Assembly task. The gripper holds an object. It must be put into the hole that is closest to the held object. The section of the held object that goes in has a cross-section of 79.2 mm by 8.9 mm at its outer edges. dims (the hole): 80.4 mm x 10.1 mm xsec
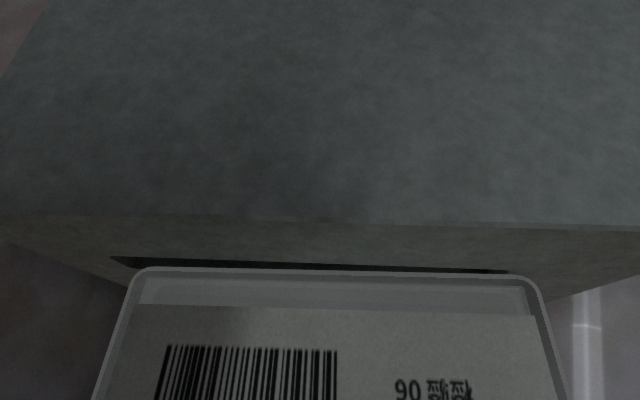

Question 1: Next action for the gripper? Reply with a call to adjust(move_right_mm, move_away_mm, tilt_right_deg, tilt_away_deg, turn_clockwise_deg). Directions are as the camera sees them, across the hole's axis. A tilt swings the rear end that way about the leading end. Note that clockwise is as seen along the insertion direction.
adjust(-5.6, 0.8, 0, 5, 0)
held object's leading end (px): (330, 274)
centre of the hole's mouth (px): (303, 269)
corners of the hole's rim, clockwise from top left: (104, 255), (512, 270), (491, 282), (131, 268)
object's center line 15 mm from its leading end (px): (327, 353)
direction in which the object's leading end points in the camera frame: [0.04, -0.85, 0.52]
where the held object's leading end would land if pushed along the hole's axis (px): (330, 269)
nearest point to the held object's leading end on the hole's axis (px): (303, 273)
